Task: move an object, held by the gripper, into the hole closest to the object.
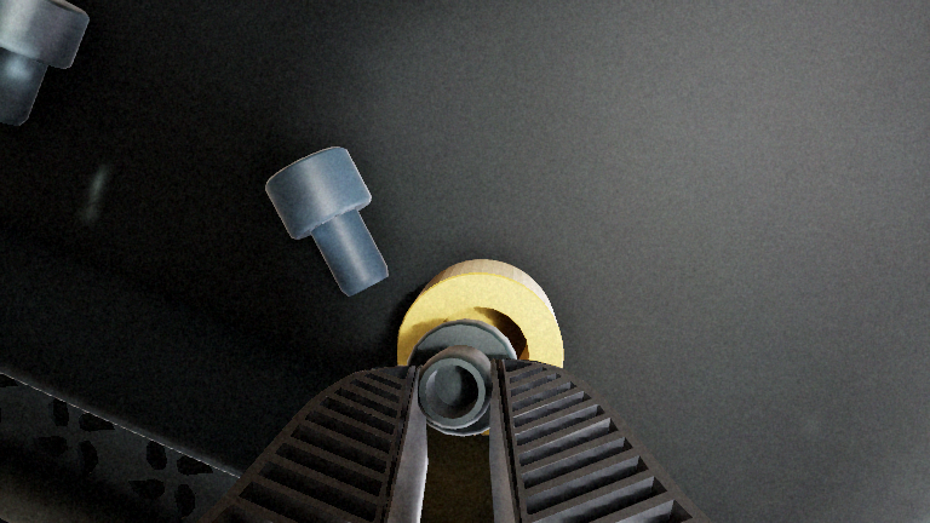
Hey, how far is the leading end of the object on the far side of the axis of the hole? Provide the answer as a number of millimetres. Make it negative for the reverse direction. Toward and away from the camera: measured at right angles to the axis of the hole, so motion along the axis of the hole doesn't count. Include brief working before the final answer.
Leading end at (466, 370), hole at (478, 355)
Gap along the axis ≈ 9.6 mm
Pushed straight in, it lands at (469, 356)
Its miss has a component of 2.4 px further from the camera
Scale that way ≈ 4.59 px/mm
Offset = 2.4 / 4.59 = 0.5 mm
Final answer: 0.5

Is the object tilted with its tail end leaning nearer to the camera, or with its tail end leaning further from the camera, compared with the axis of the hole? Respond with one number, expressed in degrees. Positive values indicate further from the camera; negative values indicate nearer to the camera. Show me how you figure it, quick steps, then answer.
Leading end at (466, 370)
30 mm back along its center line: (452, 390)
If it were straight, that would be at (454, 429)
The difference has a component of 36.3 px nearer to the camera
At about 6.34 px/mm, that's 36.3 / 6.34 = 5.7 mm
Its tail end leans asin(5.7 / 30) = 11° that way, so its leading end points further from the camera
Final answer: -11

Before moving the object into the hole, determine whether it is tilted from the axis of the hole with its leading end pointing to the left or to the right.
right

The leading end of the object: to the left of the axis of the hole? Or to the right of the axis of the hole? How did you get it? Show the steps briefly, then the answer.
Leading end at (466, 370), hole at (478, 355)
Gap along the axis ≈ 9.6 mm
Pushed straight in, it lands at (469, 356)
Its miss has a component of 9.0 px to the left
Scale that way ≈ 4.74 px/mm
Offset = 9.0 / 4.74 = 1.9 mm
Final answer: left

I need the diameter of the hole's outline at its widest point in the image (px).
101 px

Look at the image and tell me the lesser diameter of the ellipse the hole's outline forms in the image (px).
96 px

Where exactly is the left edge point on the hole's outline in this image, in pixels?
(429, 346)

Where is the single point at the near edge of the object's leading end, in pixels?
(476, 319)

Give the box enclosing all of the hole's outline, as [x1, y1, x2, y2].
[429, 307, 528, 403]

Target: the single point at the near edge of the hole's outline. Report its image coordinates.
(487, 307)

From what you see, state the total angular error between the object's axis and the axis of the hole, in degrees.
11°
